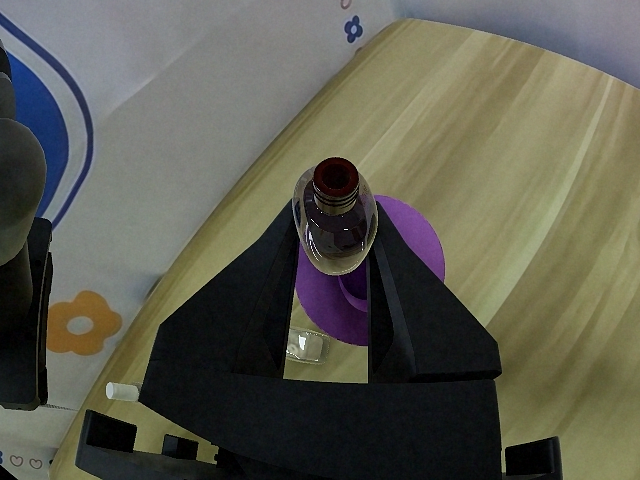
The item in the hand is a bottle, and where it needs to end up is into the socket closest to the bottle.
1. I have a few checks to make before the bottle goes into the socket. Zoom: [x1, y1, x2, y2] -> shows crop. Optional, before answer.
[210, 140, 450, 380]
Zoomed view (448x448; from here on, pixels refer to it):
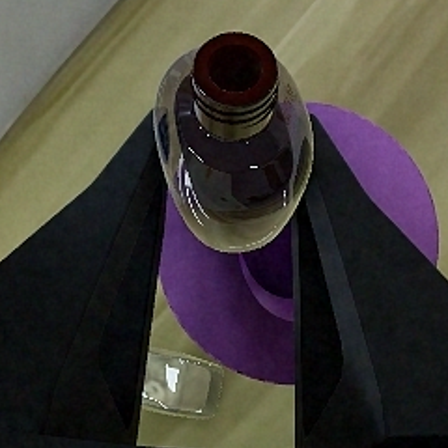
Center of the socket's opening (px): (300, 246)
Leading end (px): (230, 183)

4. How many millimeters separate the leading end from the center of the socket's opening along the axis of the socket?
Can't tell exactly when looking along the axis: roughly 0 to 15 mm. A look from the side would help.
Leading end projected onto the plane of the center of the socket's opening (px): (231, 184)

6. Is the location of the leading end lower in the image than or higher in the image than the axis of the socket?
Higher

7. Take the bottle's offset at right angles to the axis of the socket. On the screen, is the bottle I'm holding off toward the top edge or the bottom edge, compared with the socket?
top

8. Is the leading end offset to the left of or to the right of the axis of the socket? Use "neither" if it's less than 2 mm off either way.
Left

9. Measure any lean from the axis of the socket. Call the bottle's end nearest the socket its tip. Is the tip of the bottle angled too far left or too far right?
Too far left

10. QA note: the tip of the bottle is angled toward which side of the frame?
Left

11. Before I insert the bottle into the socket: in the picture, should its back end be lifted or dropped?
Dropped

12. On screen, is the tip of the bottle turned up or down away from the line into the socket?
down
